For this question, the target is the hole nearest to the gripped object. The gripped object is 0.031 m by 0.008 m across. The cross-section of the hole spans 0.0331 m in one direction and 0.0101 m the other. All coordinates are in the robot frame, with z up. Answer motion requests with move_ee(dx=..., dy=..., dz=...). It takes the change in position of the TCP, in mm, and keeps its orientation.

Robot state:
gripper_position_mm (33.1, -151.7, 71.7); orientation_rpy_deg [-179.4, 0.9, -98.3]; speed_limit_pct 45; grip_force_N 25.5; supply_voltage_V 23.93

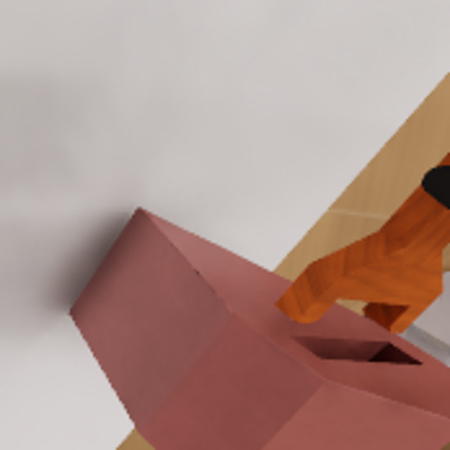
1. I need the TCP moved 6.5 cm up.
move_ee(dx=0.0, dy=0.0, dz=65.0)

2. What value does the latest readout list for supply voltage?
23.93 V
